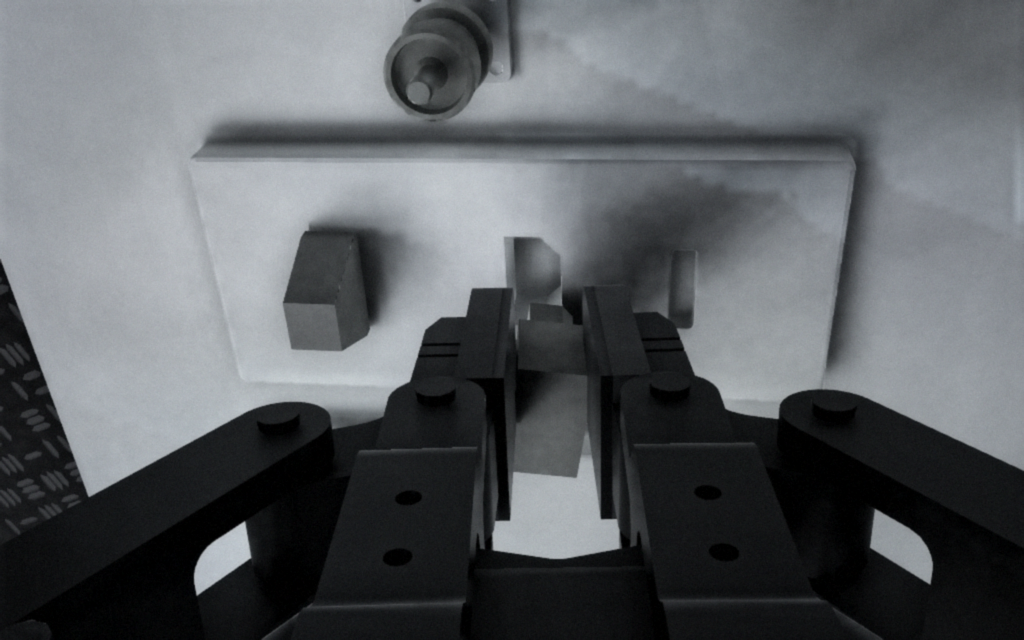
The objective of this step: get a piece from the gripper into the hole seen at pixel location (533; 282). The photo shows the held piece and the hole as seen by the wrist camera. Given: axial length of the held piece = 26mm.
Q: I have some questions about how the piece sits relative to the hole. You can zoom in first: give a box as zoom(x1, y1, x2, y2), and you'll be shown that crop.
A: zoom(400, 140, 740, 480)
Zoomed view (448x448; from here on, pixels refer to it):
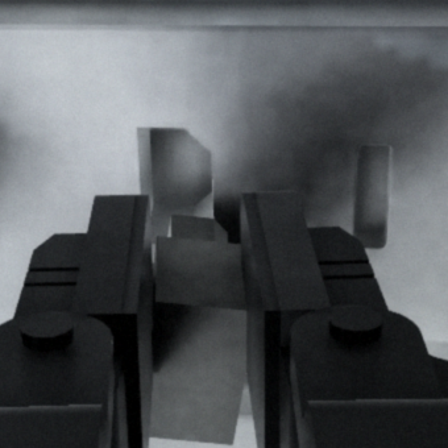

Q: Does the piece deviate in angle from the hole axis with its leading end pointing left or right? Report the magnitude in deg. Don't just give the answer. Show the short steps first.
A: Leading end at (192, 267)
20 mm back along its center line: (194, 348)
If it were straight, that would be at (177, 351)
The difference has a component of 16.1 px right
At about 7.74 px/mm, that's 16.1 / 7.74 = 2.1 mm
Its back end leans asin(2.1 / 20) = 6° that way, so its leading end points left
So: left, 6°

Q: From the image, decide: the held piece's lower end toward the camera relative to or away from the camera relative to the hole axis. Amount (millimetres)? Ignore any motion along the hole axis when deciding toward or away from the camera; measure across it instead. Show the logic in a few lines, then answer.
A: Leading end at (192, 267), hole at (176, 188)
Gap along the axis ≈ 3.1 mm
Pushed straight in, it lands at (194, 255)
Its miss has a component of 62.8 px away from the camera
Scale that way ≈ 5.96 px/mm
Offset = 62.8 / 5.96 = 10.5 mm
So: away, 10.5 mm

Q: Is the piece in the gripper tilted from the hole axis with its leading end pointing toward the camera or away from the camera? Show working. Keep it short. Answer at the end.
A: If it were straight, the piece would be seen about 34° from end-on
It's seen about 32° from end-on
Its back end leans 34 - 32 = 2° toward the camera, so its leading end points away from the camera
So: away
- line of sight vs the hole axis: 31°
